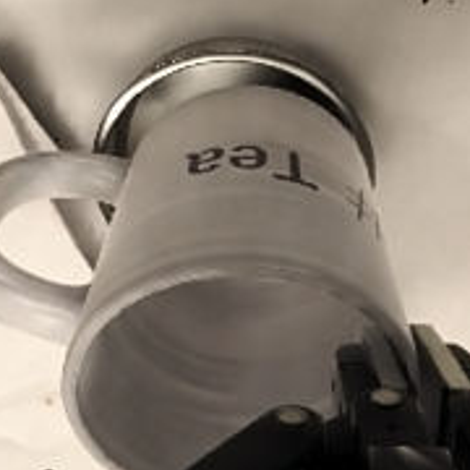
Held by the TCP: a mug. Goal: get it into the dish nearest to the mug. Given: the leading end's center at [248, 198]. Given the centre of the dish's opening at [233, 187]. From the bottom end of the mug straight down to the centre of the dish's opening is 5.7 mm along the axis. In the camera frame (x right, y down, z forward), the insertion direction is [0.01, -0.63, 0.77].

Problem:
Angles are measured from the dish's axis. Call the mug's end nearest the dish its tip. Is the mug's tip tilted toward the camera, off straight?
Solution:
No.
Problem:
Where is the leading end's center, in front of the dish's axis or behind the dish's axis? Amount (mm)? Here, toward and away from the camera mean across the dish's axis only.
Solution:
Behind, 0.5 mm
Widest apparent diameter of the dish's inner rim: 259 px
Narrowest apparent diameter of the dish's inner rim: 221 px
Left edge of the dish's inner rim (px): [102, 181]
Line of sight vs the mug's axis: 30°
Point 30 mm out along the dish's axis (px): [230, 239]
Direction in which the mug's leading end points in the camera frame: [0.00, -0.59, 0.81]
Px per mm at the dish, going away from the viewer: 2.4
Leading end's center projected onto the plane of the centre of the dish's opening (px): [248, 189]
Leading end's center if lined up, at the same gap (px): [233, 196]
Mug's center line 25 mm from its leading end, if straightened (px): [247, 243]
